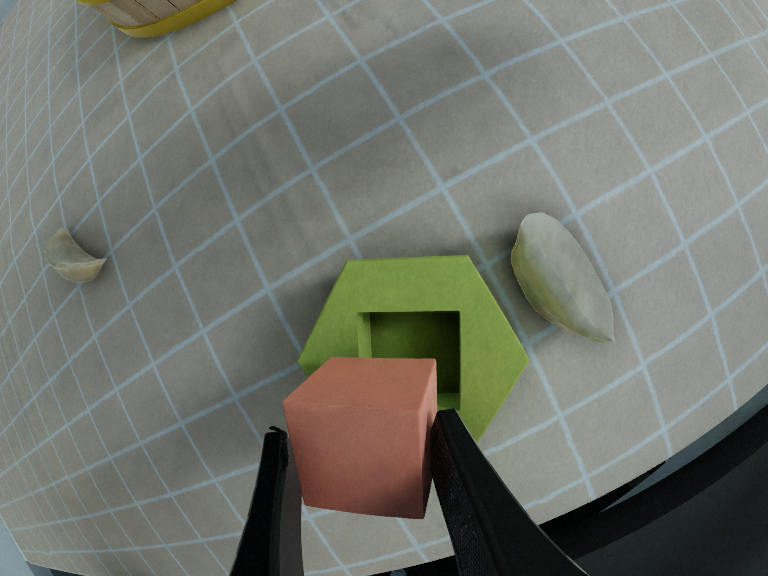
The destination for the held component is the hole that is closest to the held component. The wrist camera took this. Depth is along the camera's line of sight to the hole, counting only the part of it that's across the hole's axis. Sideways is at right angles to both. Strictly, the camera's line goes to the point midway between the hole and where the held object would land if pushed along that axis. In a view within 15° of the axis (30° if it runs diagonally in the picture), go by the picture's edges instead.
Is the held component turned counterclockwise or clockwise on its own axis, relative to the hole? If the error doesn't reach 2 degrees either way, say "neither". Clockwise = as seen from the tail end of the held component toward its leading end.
neither
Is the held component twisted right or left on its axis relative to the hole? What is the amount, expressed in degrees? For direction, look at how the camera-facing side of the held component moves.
left, 0.5 degrees
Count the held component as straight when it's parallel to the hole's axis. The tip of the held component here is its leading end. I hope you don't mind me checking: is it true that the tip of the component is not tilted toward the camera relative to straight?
No
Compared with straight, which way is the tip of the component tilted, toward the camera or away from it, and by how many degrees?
Toward the camera, 8.3°
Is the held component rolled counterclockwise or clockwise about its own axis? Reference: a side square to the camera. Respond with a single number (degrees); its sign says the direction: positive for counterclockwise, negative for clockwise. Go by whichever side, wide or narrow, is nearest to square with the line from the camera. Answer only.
27.7
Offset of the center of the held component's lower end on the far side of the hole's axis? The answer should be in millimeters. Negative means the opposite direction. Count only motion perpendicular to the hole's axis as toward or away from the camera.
14.7
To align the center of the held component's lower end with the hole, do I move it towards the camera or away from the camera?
towards
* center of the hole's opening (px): [409, 362]
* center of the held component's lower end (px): [385, 406]
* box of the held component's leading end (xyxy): [330, 356, 438, 451]
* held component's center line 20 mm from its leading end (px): [369, 437]
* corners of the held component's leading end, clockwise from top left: [330, 356], [436, 357], [438, 451], [342, 445]
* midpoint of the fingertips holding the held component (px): [362, 437]
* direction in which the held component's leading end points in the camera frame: [0.23, -0.16, 0.96]
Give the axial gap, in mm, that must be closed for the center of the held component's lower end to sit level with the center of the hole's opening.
Unclear from nearly end-on: roughly 4 to 18 mm. A look from the side would settle it.
